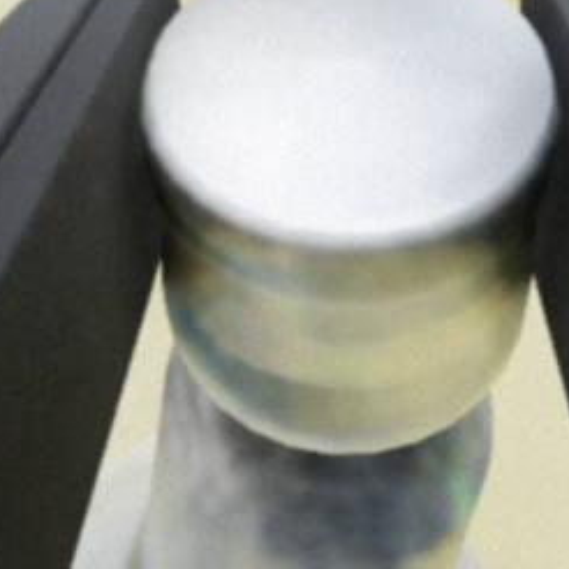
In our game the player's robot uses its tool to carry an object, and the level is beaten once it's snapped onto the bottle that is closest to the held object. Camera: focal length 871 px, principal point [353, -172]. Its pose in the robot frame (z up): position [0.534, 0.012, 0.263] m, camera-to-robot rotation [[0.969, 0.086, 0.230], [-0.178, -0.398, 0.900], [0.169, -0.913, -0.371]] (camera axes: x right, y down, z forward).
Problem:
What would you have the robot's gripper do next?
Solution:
Swing the object's back end 7.4 deg right and 7.7 deg away from the camera, pivoting on its leading end. Shift the object 1.0 mm right and 3.0 mm towards the camera. Then slide it straight on.
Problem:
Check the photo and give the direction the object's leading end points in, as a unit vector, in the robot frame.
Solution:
[0.17, 0.08, -0.98]
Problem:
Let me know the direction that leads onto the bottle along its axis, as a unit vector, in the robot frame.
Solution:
[0.00, 0.00, -1.00]
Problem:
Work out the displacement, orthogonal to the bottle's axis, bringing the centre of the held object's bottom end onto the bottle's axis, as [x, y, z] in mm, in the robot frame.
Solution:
[-0.2, -3.2, 0.0]
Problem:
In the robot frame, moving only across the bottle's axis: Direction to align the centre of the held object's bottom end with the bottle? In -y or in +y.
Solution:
-y
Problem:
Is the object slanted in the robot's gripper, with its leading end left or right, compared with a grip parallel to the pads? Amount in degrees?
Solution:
0.1 deg right
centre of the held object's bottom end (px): [346, 265]
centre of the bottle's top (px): [331, 384]
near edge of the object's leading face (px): [304, 459]
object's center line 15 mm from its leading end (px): [349, 133]
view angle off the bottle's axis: 36.2 deg
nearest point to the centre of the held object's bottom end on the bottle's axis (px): [351, 299]
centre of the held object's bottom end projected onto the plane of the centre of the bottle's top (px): [327, 348]
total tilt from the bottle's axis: 10.7 deg
